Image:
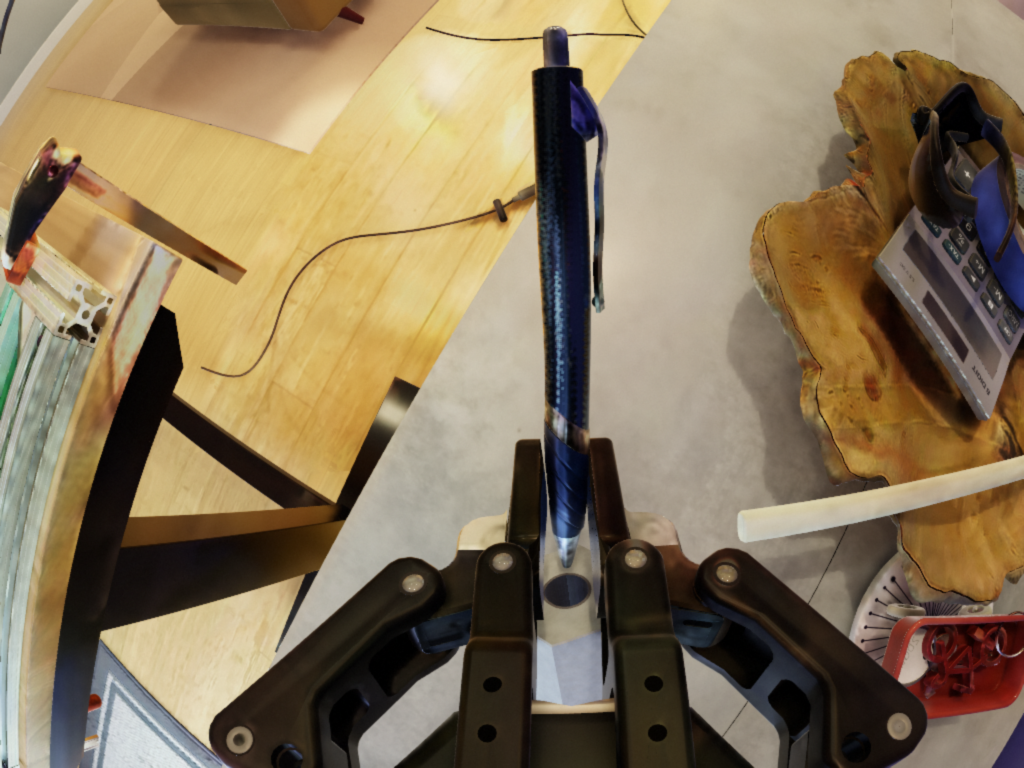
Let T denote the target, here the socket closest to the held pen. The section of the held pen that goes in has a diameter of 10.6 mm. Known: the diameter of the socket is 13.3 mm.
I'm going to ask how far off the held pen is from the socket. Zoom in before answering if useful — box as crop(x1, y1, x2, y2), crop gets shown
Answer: crop(430, 440, 640, 650)
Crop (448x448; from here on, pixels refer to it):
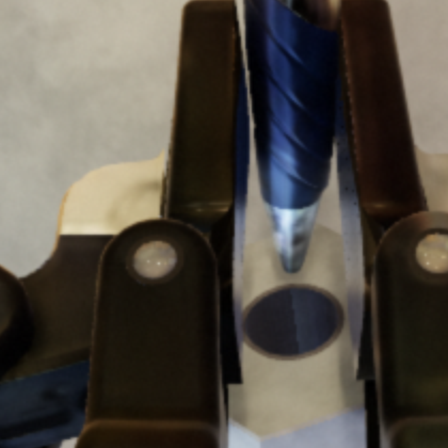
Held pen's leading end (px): (291, 266)
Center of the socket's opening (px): (291, 320)
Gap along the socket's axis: 4.2 mm
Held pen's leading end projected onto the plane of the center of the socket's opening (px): (294, 286)

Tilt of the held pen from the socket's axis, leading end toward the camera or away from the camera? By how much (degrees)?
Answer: Away, 1°

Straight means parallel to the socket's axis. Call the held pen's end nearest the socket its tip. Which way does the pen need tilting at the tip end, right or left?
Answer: Right

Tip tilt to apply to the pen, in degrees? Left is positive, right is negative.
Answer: -6°

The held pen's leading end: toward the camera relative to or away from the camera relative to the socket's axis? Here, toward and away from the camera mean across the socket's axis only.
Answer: Away

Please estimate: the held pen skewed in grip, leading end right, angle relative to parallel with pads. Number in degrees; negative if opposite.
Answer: -1
